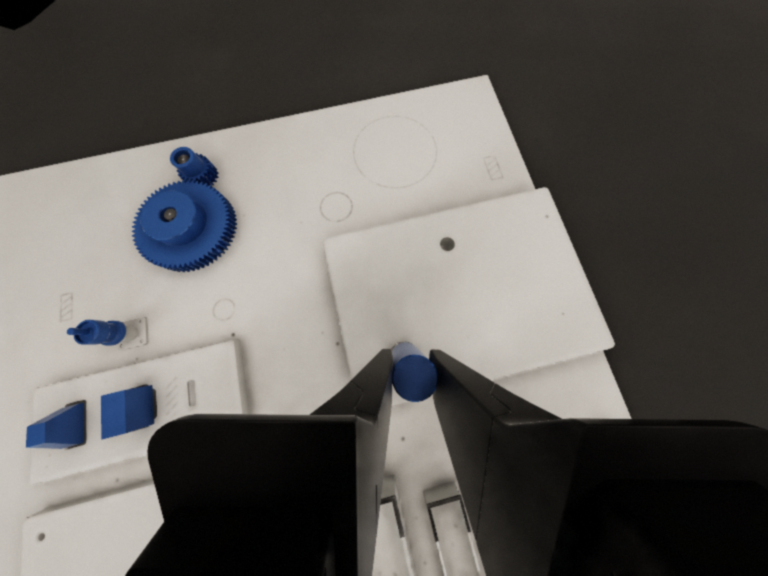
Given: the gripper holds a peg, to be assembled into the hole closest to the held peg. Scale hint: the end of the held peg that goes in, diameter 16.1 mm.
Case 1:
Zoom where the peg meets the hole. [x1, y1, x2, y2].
[360, 280, 460, 380]
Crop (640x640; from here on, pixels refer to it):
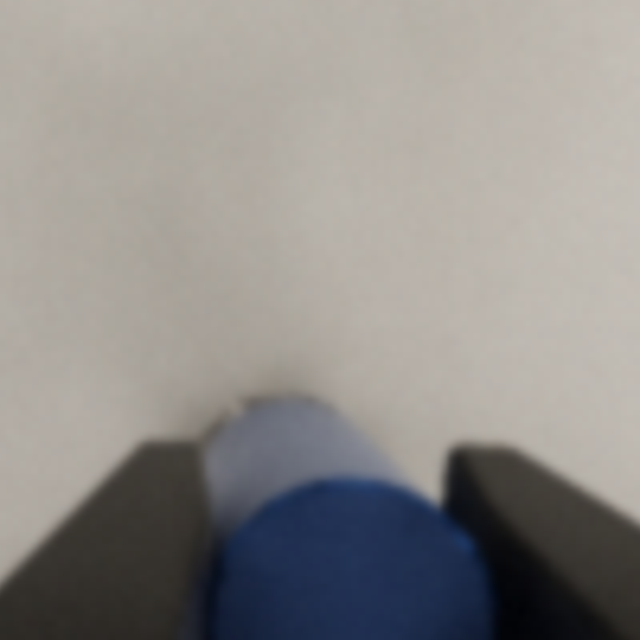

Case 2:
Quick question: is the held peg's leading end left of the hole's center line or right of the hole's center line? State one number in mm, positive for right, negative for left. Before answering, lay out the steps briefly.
Leading end at [290, 494], hole at [284, 489]
Gap along the axis ≈ 7.6 mm
Pushed straight in, it lands at [284, 490]
Its miss has a component of 0.1 px right
Scale that way ≈ 11.29 px/mm
Offset = 0.1 / 11.29 = 0.0 mm
So: 0.0

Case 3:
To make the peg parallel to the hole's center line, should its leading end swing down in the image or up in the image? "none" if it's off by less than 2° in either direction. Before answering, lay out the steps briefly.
Leading end at [290, 494]
50 mm back along its center line: [352, 625]
If it were straight, that would be at [359, 537]
The difference has a component of 88.2 px down in the image
At about 19.26 px/mm, that's 88.2 / 19.26 = 4.6 mm
Its tail end leans asin(4.6 / 50) = 5° that way, so its leading end points up in the image
So: down

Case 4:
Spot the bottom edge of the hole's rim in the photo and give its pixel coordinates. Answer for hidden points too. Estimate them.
[285, 589]

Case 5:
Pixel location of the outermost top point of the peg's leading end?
[289, 397]

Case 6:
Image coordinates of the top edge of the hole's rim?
[282, 391]

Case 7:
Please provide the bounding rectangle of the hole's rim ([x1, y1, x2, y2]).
[189, 392, 378, 588]

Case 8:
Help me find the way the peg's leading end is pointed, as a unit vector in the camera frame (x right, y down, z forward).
[0.02, 0.12, 0.99]

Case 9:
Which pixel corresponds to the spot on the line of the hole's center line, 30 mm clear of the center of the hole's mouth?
[314, 508]

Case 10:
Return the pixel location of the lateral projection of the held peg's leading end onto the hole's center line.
[290, 493]
